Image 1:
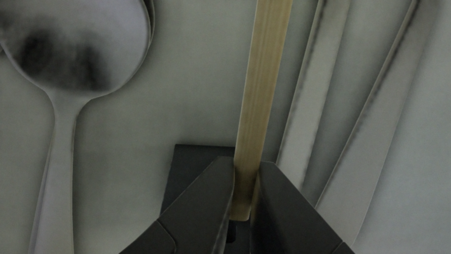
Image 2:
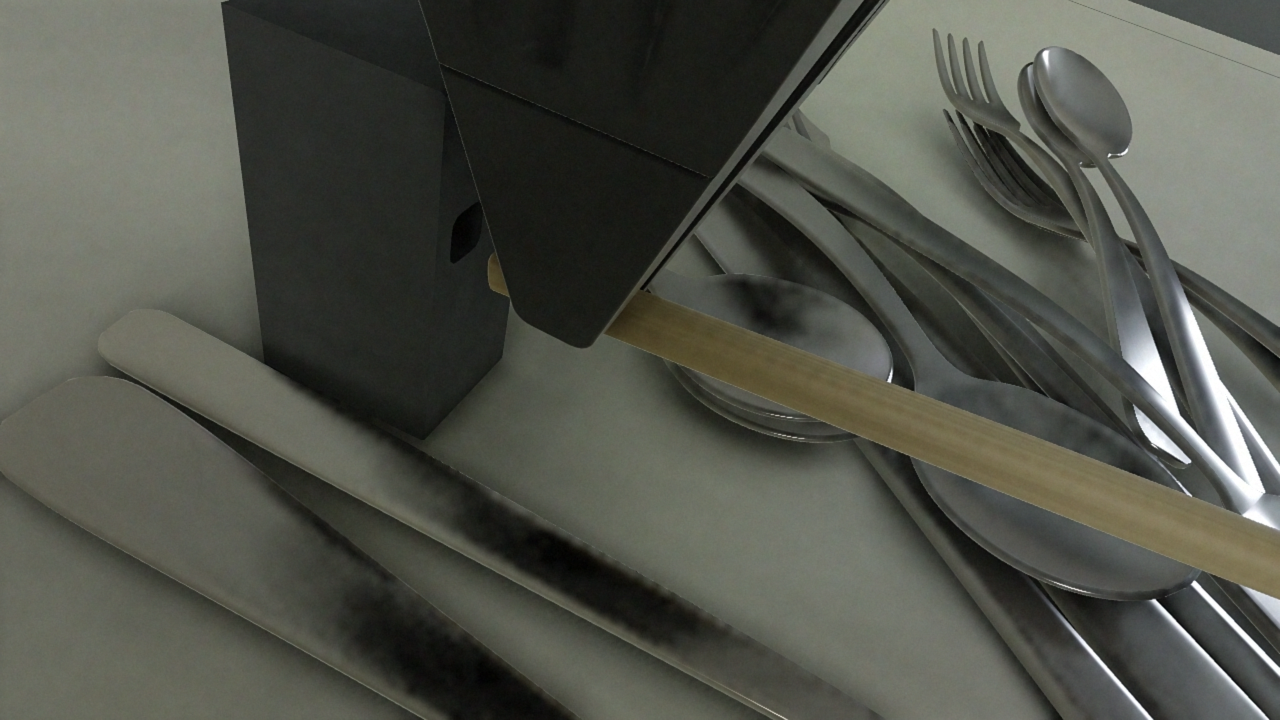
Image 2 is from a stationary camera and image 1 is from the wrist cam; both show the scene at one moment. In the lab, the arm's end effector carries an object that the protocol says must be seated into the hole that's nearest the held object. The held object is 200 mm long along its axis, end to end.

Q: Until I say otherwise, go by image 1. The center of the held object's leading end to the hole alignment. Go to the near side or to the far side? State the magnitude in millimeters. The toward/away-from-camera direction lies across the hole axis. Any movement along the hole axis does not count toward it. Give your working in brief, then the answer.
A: Image 1: leading end at (237, 212), hole at (221, 231)
Image 2: leading end at (498, 264), hole at (467, 232)
Let g be the gap along the axis, d the offset away from image 1's camera, and s the offset to the right in image 1
s ≈ 4.0 mm
In image 1 it looks 4.6 mm out along the axis: 0.67 g + 0.74 d - 0.02 s = 4.6
In image 2 it looks 2.3 mm across the axis (down is positive): 0.79 d + 0.61 s = 2.3
Solving: g = 7.2 mm, d = -0.2 mm
=> Far side, 0.2 mm
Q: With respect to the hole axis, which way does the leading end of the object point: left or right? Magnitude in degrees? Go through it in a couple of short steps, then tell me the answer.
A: Leading end at (237, 212)
50 mm back along its center line: (266, 47)
If it were straight, that would be at (246, 30)
The difference has a component of 19.3 px right
At about 5.31 px/mm, that's 19.3 / 5.31 = 3.6 mm
Its rear end leans asin(3.6 / 50) = 4° that way, so its leading end points left
=> Left, 4 deg
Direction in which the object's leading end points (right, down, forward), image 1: [-0.09, 0.73, 0.68]
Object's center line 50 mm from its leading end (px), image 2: (864, 405)
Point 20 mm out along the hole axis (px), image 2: (596, 288)
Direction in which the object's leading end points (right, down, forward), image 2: [-0.89, -0.36, 0.29]
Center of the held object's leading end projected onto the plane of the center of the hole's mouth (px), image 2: (451, 243)
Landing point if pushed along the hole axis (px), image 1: (236, 232)
